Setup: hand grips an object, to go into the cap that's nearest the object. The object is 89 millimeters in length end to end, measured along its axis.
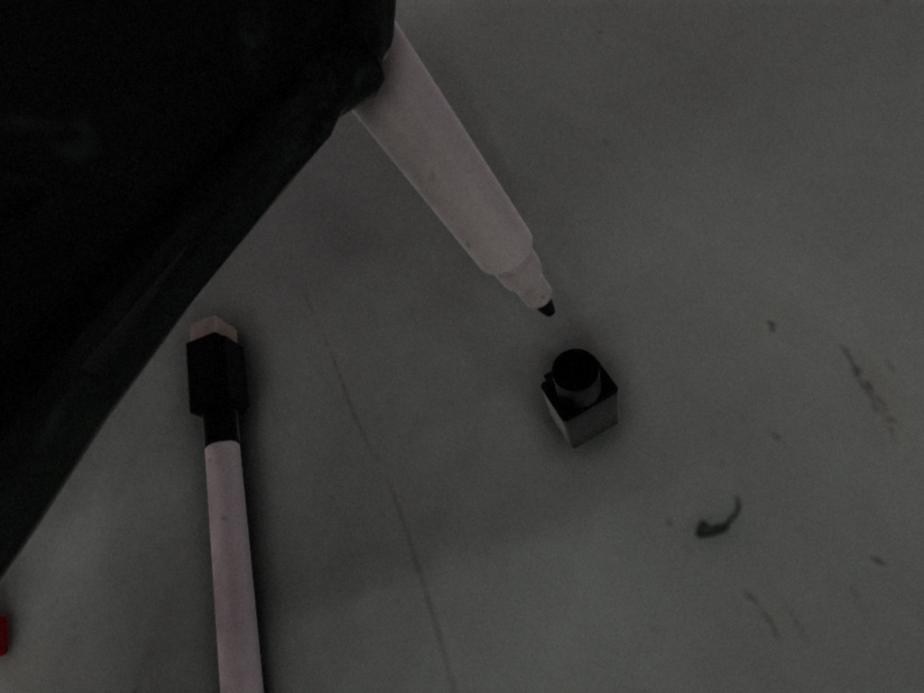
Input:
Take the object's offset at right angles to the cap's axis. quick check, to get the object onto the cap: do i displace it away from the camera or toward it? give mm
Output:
toward the camera, 3.9 mm
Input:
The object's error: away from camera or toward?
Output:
Away from the camera.
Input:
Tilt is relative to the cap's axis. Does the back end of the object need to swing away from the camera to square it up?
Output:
No
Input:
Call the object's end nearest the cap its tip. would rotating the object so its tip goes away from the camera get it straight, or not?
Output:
yes
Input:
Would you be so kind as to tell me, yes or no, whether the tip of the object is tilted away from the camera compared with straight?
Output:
No
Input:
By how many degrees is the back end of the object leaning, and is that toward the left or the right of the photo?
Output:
14°, toward the left.
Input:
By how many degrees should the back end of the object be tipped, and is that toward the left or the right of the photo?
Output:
14°, toward the right.
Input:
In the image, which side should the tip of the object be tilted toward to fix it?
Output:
Left
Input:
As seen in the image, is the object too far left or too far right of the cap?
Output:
Too far left
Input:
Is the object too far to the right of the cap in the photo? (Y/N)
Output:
N
